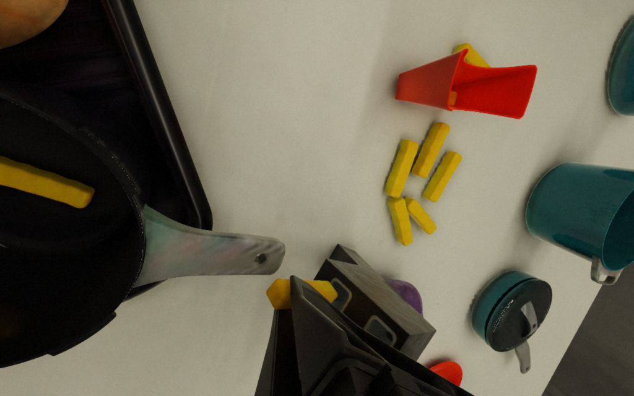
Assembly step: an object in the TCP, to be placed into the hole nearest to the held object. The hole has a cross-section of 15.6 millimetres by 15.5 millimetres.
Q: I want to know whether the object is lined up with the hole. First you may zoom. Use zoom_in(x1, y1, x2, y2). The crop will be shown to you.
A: zoom_in(270, 260, 370, 360)
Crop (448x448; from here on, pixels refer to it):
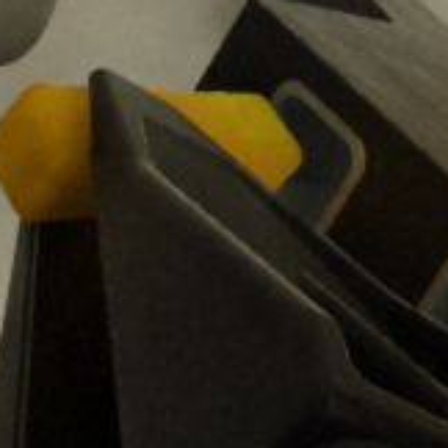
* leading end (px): (267, 151)
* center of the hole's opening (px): (297, 164)
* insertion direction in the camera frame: [0.63, 0.28, 0.73]
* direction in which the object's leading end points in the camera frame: [0.57, 0.25, 0.78]
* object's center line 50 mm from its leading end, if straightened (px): (16, 134)
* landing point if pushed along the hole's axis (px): (275, 151)
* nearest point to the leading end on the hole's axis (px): (288, 163)
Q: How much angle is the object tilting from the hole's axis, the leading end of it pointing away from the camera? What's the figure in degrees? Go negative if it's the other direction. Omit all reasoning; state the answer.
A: 4
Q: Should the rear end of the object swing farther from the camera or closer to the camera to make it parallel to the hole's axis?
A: farther
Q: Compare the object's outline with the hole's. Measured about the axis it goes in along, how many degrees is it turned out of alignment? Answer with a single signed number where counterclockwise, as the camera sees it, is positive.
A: -11 degrees
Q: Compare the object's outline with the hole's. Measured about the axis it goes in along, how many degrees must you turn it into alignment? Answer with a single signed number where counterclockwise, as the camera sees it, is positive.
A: +11 degrees
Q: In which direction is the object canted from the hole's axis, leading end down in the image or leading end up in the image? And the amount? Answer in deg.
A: up, 2°
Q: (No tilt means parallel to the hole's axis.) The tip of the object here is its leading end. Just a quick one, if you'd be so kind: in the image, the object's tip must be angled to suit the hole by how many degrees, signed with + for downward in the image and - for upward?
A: +2°
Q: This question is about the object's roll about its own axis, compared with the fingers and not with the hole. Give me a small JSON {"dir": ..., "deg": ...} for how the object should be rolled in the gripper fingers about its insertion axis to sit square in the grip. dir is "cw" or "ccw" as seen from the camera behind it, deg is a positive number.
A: {"dir": "ccw", "deg": 6}
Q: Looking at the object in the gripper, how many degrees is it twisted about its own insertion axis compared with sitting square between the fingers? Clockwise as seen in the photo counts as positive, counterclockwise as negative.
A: 6°
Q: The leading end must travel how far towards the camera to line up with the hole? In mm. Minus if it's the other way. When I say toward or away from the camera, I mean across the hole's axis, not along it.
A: 4.0
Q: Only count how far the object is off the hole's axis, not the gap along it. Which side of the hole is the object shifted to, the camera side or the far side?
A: The far side, 4.0 mm.
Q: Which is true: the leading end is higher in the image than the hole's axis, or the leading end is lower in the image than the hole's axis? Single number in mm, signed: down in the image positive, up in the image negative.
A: -1.6
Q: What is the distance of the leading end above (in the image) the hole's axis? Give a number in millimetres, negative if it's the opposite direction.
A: 1.6
